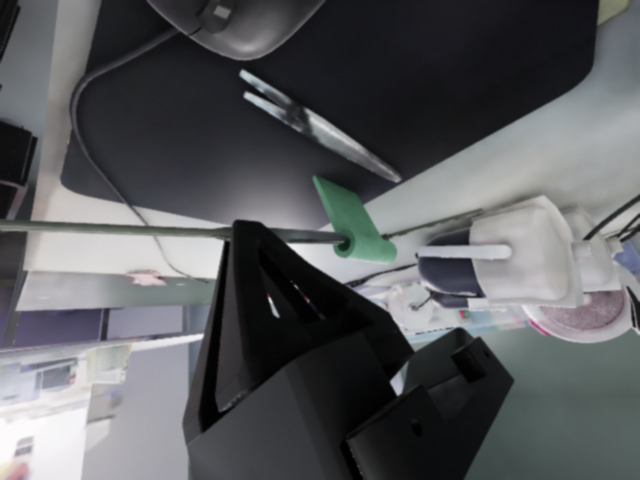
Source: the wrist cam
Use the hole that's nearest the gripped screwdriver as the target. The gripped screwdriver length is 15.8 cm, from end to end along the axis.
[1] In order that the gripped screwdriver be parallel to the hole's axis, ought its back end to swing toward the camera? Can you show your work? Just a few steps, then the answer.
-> If it were straight, the gripped screwdriver would be seen about 40° from end-on
It's seen about 39° from end-on
Its back end leans 40 - 39 = 1° toward the camera, so its leading end points away from the camera
Answer: no
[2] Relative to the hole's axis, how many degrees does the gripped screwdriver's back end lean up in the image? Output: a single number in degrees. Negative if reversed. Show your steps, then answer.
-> Leading end at [342, 238]
50 mm back along its center line: [286, 236]
If it were straight, that would be at [286, 225]
The difference has a component of 10.8 px down in the image
At about 1.8 px/mm, that's 10.8 / 1.8 = 6.0 mm
Its back end leans asin(6.0 / 50) = 7° that way, so its leading end points up in the image
Answer: -7
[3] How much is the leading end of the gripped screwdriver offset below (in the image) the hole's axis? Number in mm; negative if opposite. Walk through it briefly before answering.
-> Leading end at [342, 238], hole at [343, 243]
Gap along the axis ≈ 1.9 mm
Pushed straight in, it lands at [344, 238]
Its miss has a component of 4.5 px up in the image
Scale that way ≈ 1.43 px/mm
Offset = 4.5 / 1.43 = 3.1 mm
Answer: -3.1
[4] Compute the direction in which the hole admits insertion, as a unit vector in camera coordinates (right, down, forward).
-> [0.69, 0.14, 0.71]
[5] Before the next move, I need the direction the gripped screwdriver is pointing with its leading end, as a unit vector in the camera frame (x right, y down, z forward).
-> [0.69, 0.02, 0.73]
